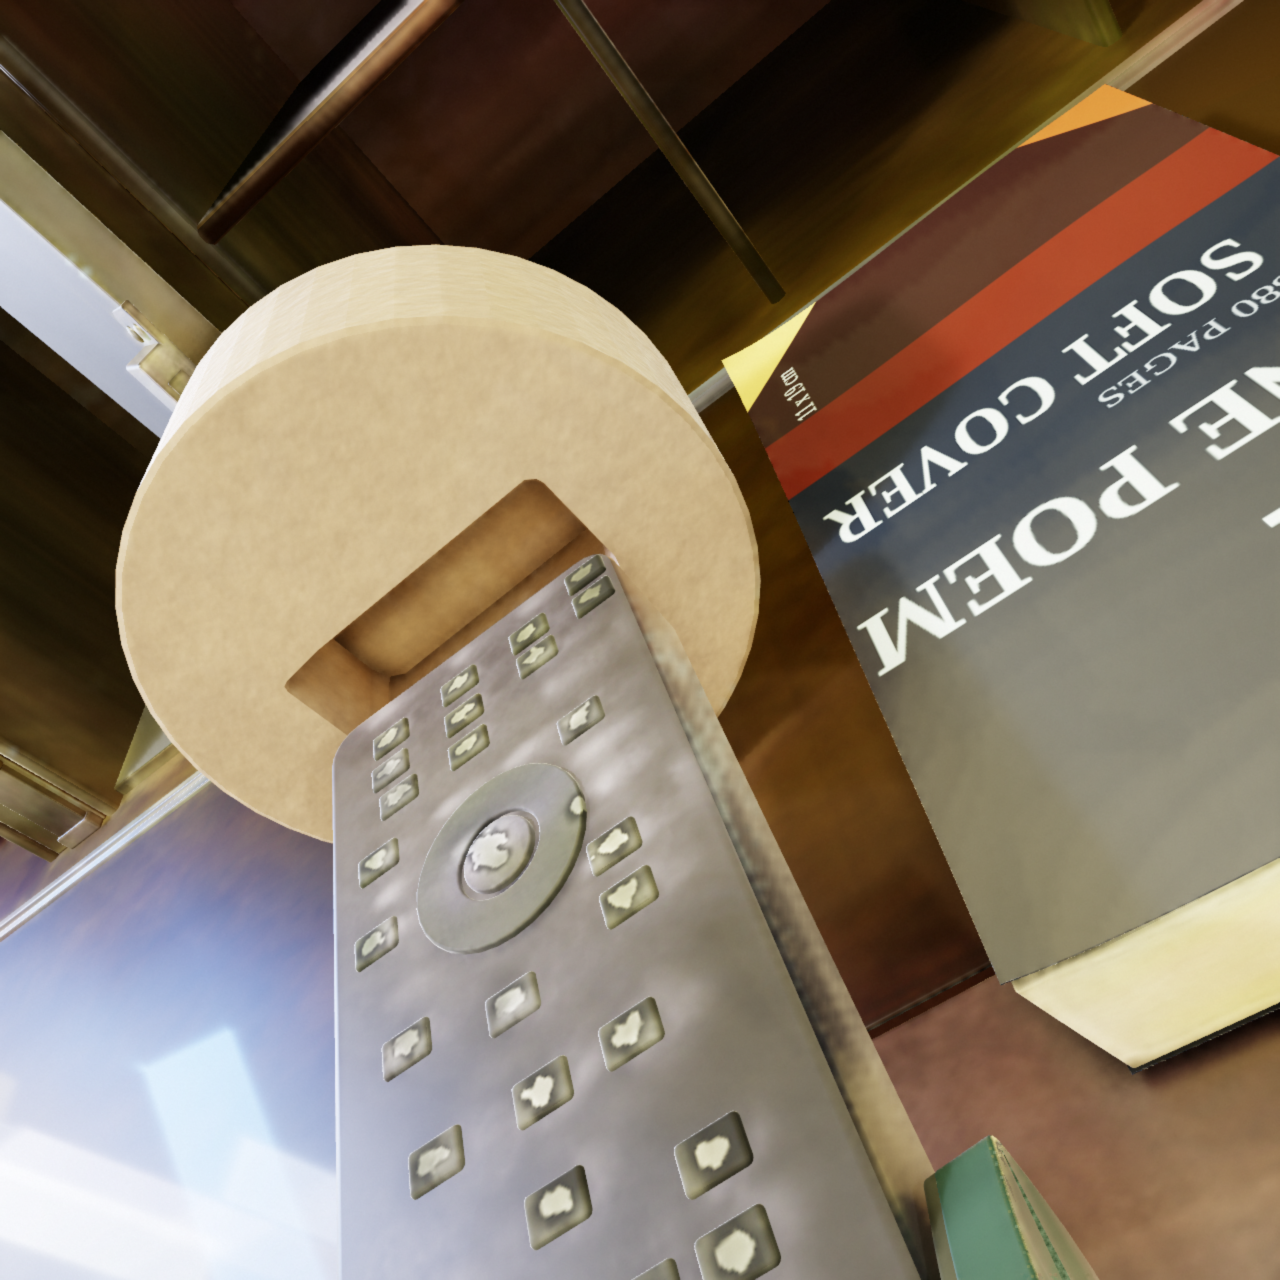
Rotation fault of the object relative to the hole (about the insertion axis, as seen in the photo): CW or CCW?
CW
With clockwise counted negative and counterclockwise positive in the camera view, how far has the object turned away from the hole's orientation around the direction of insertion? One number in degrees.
-3°
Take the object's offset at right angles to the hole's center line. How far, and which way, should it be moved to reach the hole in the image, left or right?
7 mm left
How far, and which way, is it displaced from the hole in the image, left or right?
7 mm right
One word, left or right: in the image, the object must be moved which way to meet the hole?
left
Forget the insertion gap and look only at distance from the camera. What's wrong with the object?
Too close to the camera.
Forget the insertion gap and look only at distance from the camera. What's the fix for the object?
Move it away from the camera.
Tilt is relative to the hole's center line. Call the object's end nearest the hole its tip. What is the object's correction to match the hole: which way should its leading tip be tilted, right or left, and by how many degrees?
Right, 3 degrees
